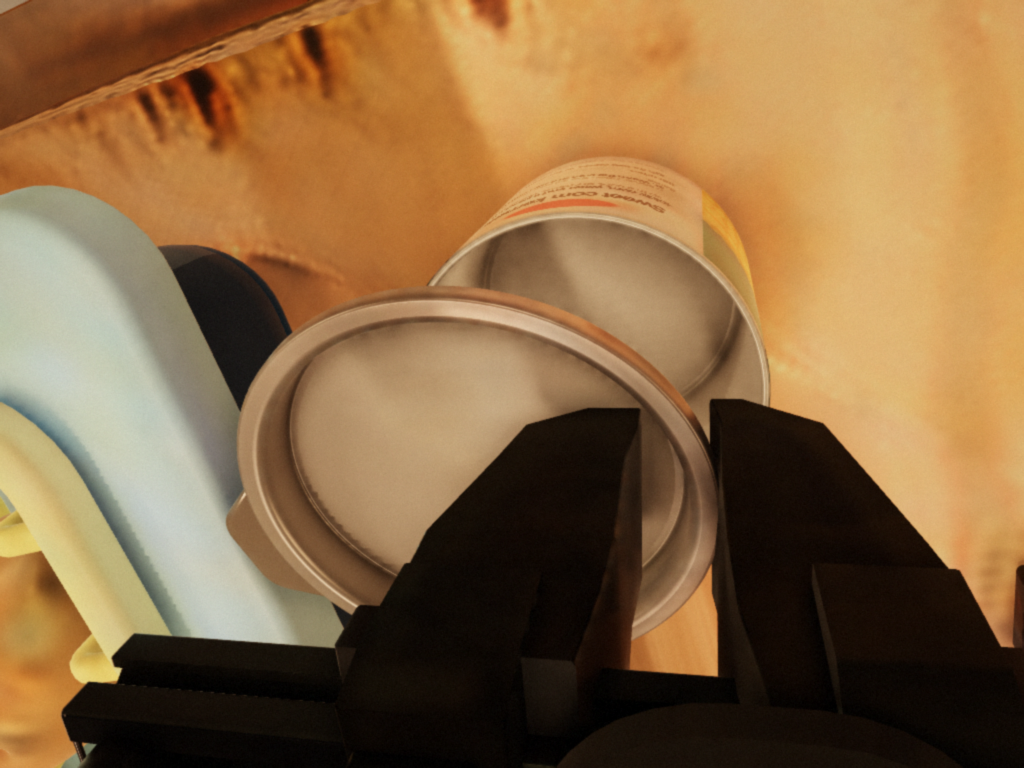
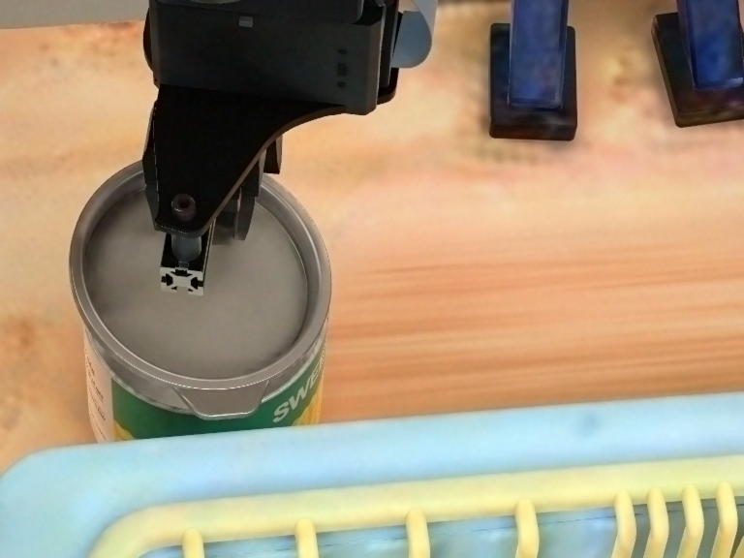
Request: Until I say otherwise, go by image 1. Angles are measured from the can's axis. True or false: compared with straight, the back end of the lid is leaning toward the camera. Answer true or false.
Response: false
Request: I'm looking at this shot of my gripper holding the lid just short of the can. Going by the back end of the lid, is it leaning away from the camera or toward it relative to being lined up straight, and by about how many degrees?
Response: Away from the camera, 10°
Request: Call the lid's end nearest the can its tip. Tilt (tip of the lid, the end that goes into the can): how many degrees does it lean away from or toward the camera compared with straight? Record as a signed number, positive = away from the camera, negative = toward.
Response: -10°
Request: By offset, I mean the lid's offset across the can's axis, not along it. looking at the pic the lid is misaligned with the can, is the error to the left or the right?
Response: to the left
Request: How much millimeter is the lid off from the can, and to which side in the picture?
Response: 9.1 mm to the left
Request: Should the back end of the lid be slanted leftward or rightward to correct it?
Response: It should be slanted leftward.
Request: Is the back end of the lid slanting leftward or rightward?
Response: It slants rightward.
